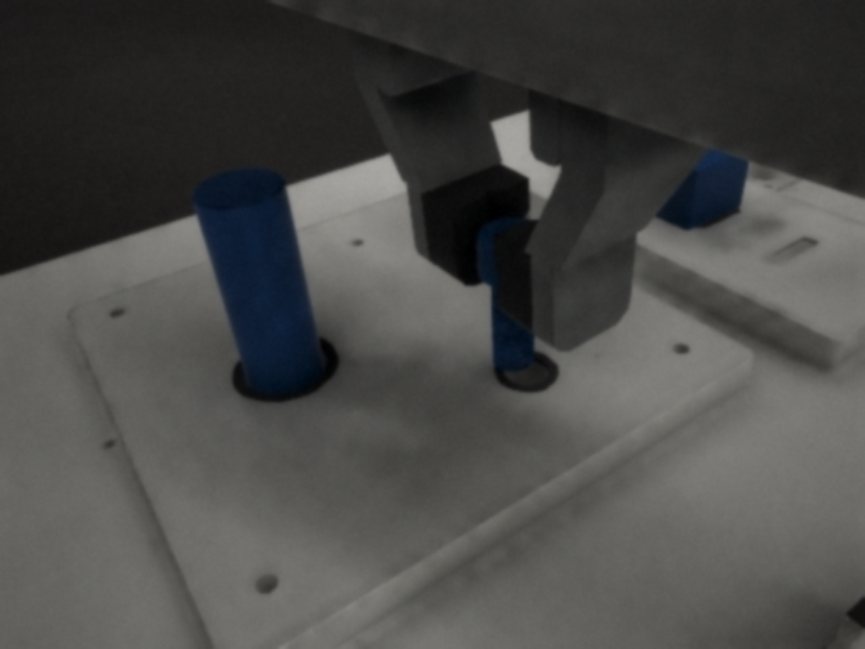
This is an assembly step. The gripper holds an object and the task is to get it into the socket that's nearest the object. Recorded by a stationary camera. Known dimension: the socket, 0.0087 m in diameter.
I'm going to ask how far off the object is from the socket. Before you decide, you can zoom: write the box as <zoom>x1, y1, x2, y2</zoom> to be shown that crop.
<zoom>410, 270, 580, 440</zoom>
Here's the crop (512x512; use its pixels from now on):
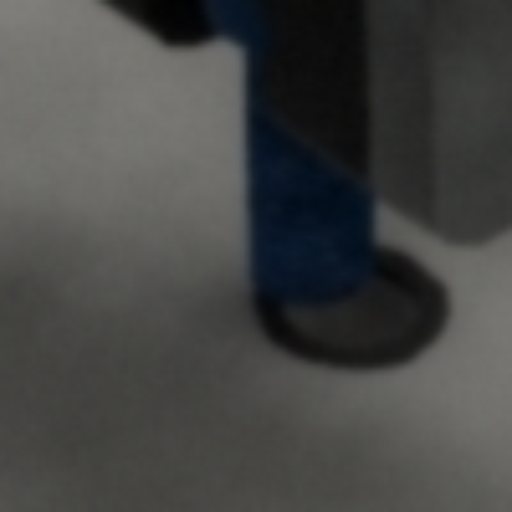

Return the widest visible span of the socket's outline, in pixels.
136 px

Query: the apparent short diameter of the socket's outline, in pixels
86 px

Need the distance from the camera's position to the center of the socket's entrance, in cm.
14.1 cm

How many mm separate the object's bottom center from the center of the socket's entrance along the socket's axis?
1 mm

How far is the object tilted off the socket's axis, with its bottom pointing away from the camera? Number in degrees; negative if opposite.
-0.2

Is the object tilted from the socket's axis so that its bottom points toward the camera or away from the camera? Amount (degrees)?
Toward, 0.2 deg

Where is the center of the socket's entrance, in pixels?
x=350, y=303

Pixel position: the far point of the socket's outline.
x=350, y=261

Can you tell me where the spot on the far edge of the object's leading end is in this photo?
x=312, y=230

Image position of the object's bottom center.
x=311, y=268

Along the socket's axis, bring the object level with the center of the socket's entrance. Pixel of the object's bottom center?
x=311, y=280

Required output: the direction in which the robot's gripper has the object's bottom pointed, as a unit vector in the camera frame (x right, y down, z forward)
[0.07, 0.81, 0.58]

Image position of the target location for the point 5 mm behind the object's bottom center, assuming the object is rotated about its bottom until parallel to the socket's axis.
x=311, y=208

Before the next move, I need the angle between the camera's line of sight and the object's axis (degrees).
51.6 deg

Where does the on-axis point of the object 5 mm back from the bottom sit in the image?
x=311, y=208

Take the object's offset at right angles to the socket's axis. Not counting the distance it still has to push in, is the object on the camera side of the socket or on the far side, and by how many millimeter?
On the far side, 2 mm.
